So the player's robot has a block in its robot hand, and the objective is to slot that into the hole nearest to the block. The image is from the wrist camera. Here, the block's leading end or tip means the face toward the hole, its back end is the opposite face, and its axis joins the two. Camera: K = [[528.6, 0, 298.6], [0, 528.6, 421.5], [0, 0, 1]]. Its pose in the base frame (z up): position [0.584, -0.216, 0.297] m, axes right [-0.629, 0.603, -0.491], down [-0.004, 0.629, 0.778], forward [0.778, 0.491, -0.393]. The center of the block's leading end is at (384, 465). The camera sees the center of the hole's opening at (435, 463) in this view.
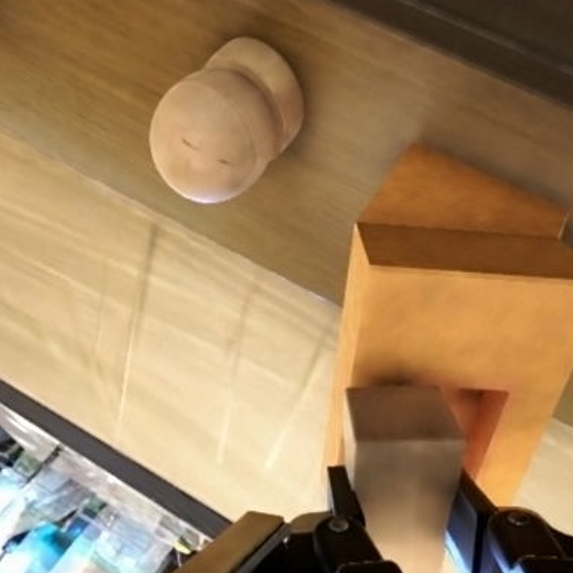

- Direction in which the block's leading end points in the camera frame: [-0.03, -0.54, 0.84]

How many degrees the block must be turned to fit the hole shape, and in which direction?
5° clockwise

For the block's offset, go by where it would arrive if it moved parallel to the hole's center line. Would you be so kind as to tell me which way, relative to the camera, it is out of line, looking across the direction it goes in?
Toward the camera

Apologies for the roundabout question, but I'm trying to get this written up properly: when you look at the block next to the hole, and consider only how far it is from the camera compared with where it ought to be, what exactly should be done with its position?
Move it farther from the camera
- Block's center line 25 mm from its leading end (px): (398, 517)
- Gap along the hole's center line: 12.0 mm

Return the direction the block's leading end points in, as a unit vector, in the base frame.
[0.67, 0.05, -0.74]

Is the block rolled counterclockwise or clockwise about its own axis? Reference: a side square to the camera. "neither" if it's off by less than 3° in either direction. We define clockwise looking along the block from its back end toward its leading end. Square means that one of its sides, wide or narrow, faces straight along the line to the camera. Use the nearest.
Clockwise
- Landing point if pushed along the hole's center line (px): (379, 442)

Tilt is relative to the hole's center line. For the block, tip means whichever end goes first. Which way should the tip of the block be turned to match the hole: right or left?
Right

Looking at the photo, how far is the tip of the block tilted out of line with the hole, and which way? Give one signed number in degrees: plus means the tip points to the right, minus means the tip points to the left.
-2°

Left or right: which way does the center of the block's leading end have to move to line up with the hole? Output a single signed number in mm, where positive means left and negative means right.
-17.0

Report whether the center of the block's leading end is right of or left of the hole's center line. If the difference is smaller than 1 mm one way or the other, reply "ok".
Left

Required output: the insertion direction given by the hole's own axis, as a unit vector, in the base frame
[0.63, 0.00, -0.78]

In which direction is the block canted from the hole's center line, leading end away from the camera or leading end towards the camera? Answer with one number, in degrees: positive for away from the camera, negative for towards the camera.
4
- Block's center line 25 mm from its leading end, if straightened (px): (396, 522)
